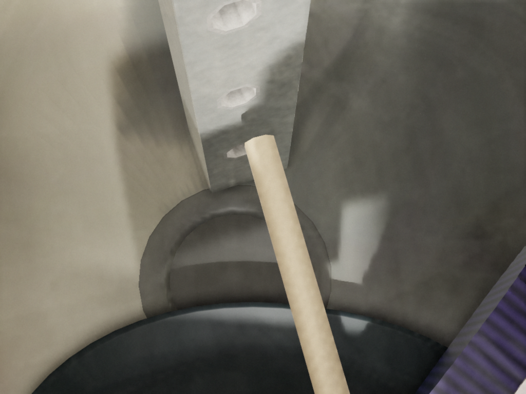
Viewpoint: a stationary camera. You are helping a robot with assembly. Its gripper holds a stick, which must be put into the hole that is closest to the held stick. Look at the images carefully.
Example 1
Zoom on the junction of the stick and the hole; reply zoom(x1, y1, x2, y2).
zoom(130, 30, 350, 250)
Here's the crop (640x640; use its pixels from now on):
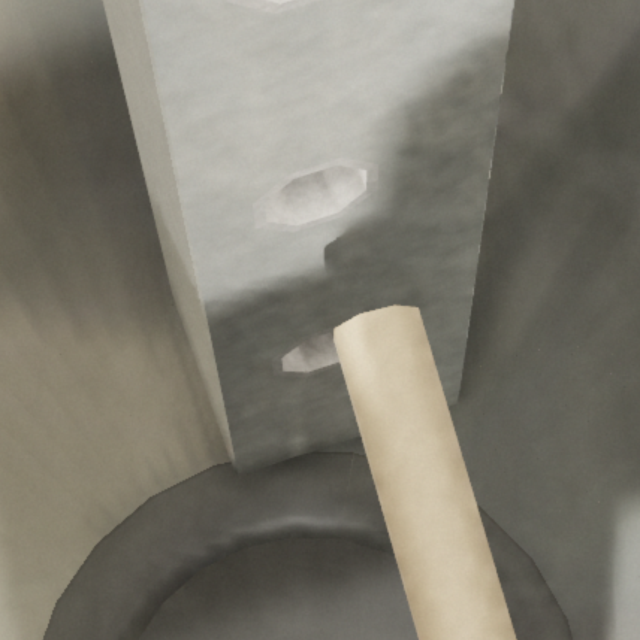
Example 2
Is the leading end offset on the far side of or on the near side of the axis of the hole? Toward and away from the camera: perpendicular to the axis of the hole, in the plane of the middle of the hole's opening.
Far side
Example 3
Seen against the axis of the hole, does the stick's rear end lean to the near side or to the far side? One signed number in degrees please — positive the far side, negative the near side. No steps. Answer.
3
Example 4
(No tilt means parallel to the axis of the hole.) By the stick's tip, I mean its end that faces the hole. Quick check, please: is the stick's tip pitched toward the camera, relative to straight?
Yes
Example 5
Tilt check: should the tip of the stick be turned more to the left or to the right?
left
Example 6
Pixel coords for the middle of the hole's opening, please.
(316, 196)
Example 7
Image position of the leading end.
(375, 323)
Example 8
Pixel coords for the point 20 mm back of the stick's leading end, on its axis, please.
(422, 483)
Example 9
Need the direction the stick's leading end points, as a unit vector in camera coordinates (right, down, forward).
[-0.27, -0.94, 0.23]
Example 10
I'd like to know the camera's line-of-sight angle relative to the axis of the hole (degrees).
65°
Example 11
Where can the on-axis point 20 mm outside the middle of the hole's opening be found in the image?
(373, 345)
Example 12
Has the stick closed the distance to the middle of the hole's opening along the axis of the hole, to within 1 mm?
No
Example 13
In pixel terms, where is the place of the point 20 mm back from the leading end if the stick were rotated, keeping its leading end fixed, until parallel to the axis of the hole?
(434, 476)
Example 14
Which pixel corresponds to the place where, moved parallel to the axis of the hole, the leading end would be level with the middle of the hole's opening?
(331, 207)
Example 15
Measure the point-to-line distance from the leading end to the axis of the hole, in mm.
4.7 mm
